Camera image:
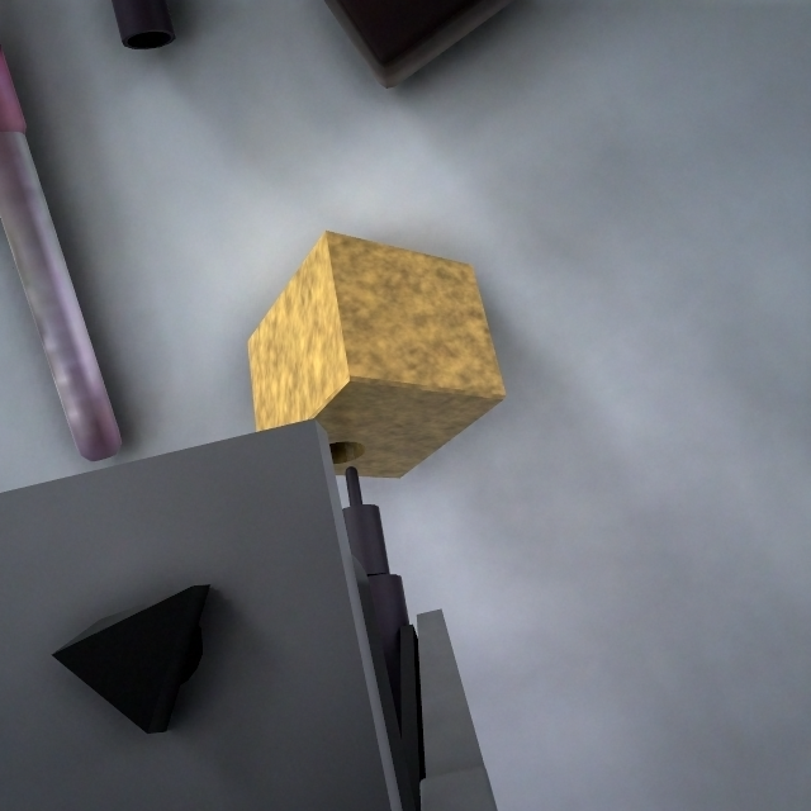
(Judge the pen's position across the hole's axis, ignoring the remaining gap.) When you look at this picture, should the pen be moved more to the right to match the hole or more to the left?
left

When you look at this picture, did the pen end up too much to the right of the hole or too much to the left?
right
